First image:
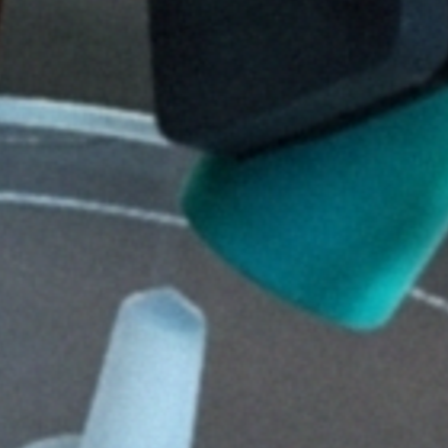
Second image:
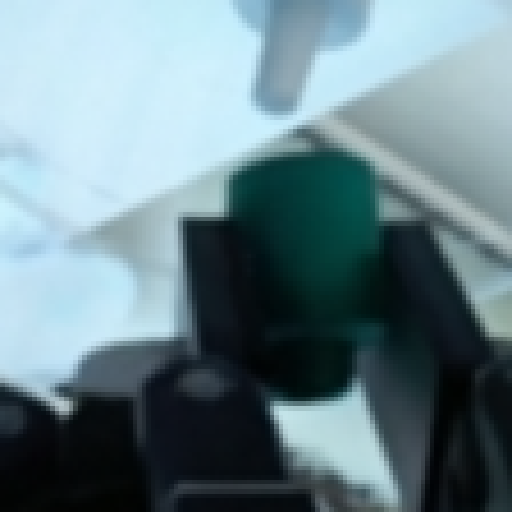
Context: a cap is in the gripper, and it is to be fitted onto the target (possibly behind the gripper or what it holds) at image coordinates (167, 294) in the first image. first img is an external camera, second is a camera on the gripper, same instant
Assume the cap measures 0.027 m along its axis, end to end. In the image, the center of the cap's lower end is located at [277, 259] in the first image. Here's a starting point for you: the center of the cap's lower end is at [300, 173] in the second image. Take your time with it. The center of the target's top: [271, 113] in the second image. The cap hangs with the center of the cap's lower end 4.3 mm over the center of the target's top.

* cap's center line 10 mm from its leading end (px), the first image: [351, 136]
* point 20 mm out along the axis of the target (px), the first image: [224, 20]
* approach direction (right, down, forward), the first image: [-0.18, 0.96, 0.22]
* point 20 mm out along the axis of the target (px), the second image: [230, 259]
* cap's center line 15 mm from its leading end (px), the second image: [305, 295]
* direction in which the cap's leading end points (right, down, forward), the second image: [0.00, -0.94, 0.34]
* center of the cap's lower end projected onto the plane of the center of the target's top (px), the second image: [307, 143]
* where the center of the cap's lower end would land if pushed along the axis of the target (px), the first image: [265, 317]
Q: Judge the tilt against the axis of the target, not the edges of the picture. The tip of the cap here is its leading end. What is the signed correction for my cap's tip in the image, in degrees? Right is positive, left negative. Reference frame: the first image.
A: 18.0°
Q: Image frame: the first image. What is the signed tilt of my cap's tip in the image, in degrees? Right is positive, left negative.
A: -18.0°
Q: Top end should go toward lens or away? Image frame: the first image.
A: toward
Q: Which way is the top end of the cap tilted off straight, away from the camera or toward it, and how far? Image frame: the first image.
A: Away from the camera, 4.6 degrees
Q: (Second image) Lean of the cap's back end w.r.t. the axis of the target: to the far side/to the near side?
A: far side
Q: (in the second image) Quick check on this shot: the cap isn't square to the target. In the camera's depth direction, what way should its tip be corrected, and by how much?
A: Away from the camera, 8.8°
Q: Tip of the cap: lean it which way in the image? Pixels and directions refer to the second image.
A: Right
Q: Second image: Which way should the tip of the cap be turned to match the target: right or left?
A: Right
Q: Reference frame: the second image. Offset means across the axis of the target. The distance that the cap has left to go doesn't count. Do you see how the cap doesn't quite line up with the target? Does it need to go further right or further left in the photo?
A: It needs to go further left.
